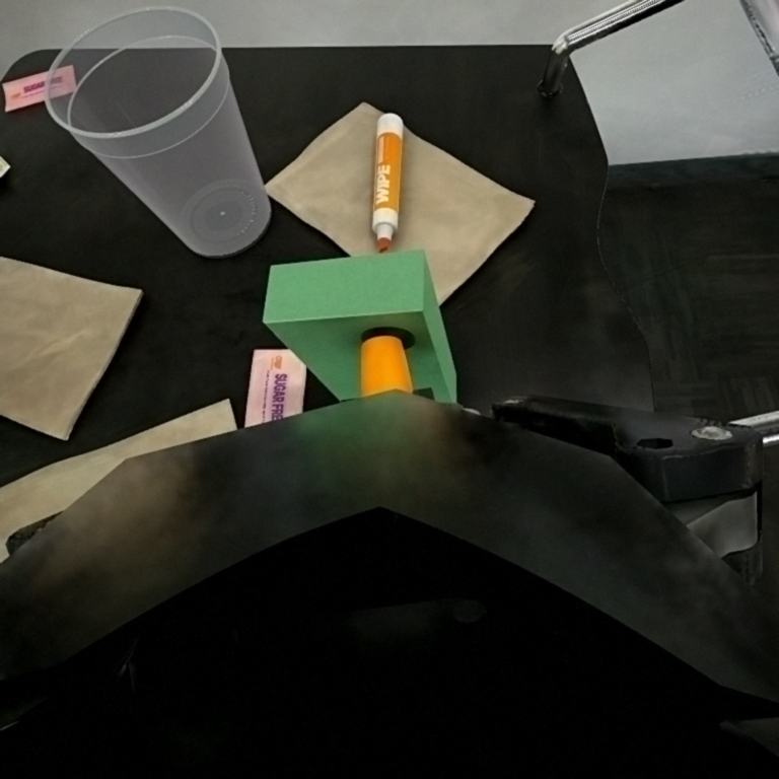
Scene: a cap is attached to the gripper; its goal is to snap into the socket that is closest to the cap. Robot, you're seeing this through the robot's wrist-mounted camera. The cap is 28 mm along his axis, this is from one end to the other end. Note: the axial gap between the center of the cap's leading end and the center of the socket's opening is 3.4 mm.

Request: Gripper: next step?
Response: Swing the cap's tail end 8.9° to the left and 2.2° nearer to the camera, pivoting on its leading end. Shift the cap 2.5 mm to the right and 3.3 mm further from the camera. Then guide it straight in.
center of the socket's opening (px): [388, 339]
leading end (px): [381, 343]
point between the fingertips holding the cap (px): [392, 421]
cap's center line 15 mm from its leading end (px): [386, 381]
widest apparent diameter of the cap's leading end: 41 px
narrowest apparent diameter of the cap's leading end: 16 px
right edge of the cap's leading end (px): [401, 341]
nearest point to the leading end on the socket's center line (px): [388, 347]
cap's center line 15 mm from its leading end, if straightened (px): [379, 381]
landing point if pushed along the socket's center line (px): [381, 335]
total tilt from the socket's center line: 9.1°
